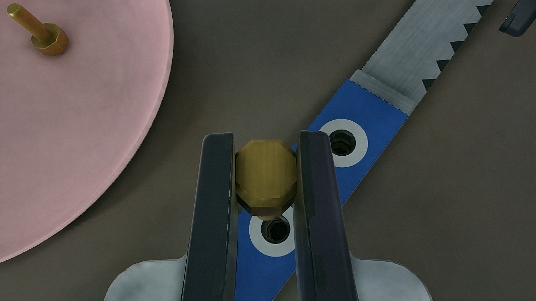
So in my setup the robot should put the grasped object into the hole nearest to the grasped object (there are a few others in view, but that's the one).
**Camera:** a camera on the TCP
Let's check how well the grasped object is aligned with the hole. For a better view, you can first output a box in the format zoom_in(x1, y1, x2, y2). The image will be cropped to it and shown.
zoom_in(220, 170, 330, 280)
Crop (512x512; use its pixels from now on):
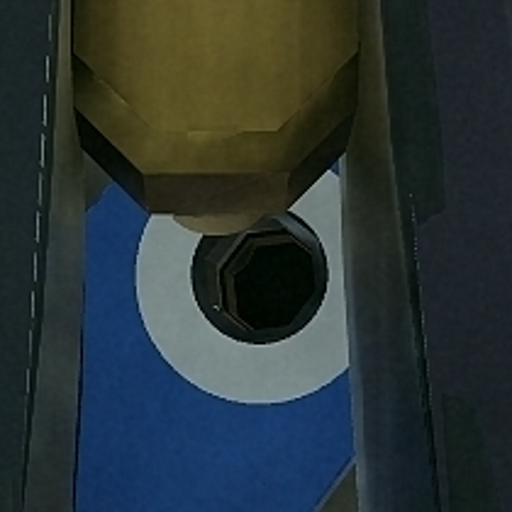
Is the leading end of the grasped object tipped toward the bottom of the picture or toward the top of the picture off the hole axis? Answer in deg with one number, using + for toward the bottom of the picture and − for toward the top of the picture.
+8.4
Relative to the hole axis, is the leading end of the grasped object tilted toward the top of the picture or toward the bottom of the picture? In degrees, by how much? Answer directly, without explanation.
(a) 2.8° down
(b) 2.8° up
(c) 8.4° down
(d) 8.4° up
c
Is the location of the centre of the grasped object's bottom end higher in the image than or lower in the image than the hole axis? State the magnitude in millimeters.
higher, 3.0 mm
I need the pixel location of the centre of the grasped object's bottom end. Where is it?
x=216, y=181
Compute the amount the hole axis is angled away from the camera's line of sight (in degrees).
7.2°
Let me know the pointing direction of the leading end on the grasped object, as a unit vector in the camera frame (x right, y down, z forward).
[0.00, 0.43, 0.90]
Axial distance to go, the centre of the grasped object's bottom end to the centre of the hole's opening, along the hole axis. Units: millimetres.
Can't tell exactly from nearly end-on: roughly 32 to 47 mm. A look from the side would help.
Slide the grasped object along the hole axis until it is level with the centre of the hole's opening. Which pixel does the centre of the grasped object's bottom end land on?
x=268, y=236
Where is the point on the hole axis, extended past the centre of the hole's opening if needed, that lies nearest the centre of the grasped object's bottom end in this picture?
x=202, y=229
